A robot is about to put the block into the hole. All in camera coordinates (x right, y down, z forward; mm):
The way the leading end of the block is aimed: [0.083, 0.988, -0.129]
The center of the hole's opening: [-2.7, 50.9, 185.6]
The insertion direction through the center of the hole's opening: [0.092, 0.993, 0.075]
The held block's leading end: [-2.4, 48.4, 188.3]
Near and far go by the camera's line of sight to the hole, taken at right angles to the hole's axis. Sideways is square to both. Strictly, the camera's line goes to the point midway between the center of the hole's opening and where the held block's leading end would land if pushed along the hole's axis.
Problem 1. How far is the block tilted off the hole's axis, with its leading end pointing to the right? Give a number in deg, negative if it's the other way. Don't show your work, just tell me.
-1
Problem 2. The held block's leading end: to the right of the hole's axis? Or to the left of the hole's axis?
Right
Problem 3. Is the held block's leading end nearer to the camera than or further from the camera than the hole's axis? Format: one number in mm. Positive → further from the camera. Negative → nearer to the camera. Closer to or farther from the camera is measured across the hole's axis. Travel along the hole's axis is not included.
2.8
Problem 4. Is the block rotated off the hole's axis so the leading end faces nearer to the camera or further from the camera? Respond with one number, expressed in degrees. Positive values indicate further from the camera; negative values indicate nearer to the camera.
-12
